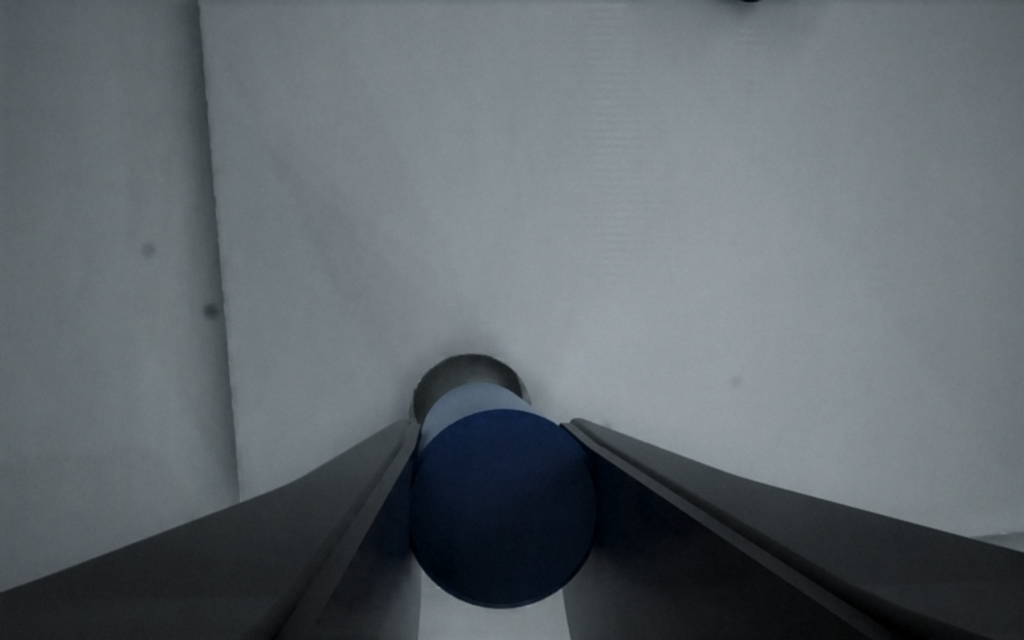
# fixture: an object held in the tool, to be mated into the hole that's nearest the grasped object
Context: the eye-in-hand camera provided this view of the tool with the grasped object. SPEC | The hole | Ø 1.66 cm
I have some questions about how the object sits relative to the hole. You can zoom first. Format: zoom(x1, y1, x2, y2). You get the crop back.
zoom(340, 300, 650, 610)
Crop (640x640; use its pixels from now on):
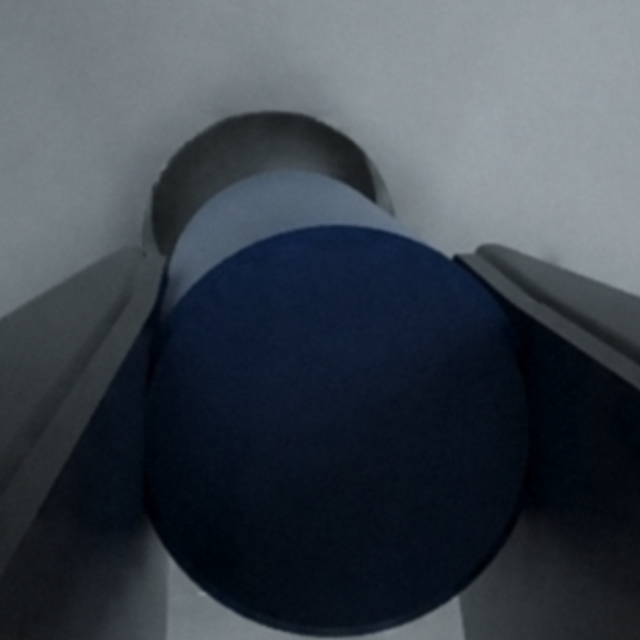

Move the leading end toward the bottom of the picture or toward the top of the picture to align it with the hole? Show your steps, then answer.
Leading end at (288, 291), hole at (270, 237)
Gap along the axis ≈ 2.9 mm
Pushed straight in, it lands at (286, 284)
Its miss has a component of 47.3 px toward the bottom of the picture
Scale that way ≈ 14.82 px/mm
Offset = 47.3 / 14.82 = 3.2 mm
Answer: up

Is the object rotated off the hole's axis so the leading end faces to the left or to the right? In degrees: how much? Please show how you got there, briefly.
Leading end at (288, 291)
30 mm back along its center line: (311, 358)
If it were straight, that would be at (312, 395)
The difference has a component of 0.2 px to the left
At about 20.25 px/mm, that's 0.2 / 20.25 = 0.0 mm
Its tail end leans asin(0.0 / 30) = 0° that way
Answer: 0°

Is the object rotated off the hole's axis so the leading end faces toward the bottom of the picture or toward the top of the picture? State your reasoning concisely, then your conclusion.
Leading end at (288, 291)
30 mm back along its center line: (311, 358)
If it were straight, that would be at (312, 395)
The difference has a component of 36.9 px toward the top of the picture
At about 20.13 px/mm, that's 36.9 / 20.13 = 1.8 mm
Its tail end leans asin(1.8 / 30) = 3° that way, so its leading end points toward the bottom of the picture
Answer: down

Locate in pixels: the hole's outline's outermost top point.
(269, 111)

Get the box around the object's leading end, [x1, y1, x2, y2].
[166, 170, 409, 413]

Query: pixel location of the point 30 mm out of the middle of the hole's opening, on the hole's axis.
(287, 320)

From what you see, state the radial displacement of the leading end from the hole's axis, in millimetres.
3.4
